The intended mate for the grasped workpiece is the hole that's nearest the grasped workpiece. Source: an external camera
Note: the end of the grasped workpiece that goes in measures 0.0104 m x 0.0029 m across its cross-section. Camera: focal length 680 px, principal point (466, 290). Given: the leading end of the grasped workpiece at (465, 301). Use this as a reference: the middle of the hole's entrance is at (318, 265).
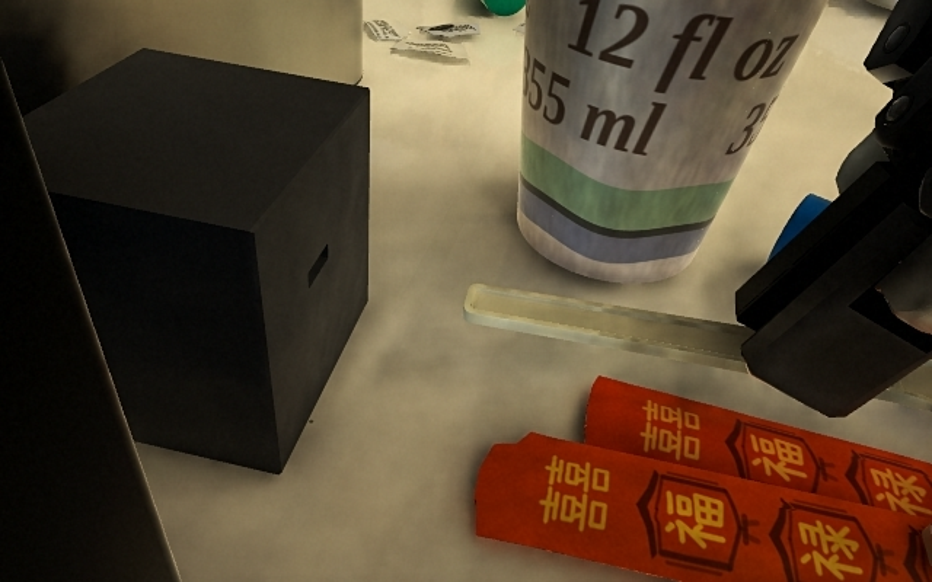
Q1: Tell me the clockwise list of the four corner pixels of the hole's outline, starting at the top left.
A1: (327, 242), (328, 257), (308, 289), (307, 273)
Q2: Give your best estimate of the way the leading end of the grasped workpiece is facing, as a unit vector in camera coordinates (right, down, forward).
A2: [-0.98, -0.17, 0.08]
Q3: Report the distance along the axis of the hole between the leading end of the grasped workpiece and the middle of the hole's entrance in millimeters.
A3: 32 mm
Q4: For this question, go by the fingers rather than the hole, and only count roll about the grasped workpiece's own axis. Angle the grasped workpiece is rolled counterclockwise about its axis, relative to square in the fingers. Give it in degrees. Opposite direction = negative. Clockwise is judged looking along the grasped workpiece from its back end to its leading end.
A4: 0
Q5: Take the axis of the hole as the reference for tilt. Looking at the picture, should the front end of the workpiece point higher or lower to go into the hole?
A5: higher
